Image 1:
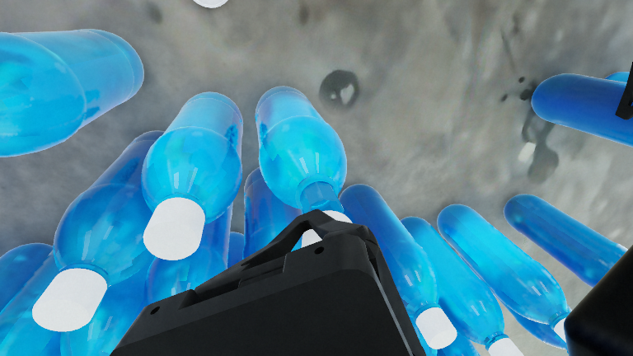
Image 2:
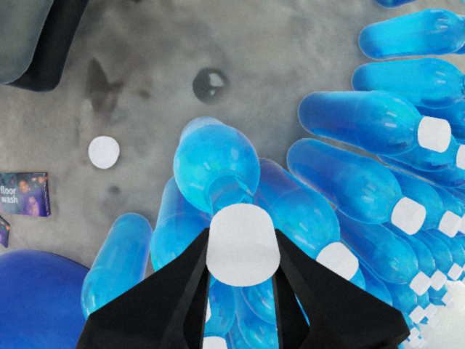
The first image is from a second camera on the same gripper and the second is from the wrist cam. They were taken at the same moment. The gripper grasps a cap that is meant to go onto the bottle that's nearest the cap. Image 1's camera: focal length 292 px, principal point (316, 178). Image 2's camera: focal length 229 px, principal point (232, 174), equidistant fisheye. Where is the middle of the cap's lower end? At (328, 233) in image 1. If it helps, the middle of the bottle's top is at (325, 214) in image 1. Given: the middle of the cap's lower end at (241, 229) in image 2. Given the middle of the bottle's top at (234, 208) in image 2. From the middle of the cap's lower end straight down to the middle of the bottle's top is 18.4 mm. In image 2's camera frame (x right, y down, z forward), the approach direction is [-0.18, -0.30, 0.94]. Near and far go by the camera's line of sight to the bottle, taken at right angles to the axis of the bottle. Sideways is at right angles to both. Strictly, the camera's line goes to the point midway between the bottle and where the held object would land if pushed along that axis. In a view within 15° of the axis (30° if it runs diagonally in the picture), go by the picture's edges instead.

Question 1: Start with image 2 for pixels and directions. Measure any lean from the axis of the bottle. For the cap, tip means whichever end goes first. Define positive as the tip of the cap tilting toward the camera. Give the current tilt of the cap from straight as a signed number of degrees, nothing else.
5
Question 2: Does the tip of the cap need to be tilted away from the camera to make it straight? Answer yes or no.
yes
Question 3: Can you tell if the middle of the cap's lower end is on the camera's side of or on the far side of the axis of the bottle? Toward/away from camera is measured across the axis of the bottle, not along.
far side
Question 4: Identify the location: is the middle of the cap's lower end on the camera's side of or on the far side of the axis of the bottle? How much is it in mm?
2 mm to the far side
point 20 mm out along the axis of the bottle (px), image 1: (333, 233)
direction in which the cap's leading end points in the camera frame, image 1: [0.00, -0.37, 0.93]
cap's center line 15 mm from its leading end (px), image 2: (242, 251)
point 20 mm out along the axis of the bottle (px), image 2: (242, 226)
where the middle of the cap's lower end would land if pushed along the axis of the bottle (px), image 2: (234, 212)
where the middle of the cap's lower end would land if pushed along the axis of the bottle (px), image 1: (321, 215)
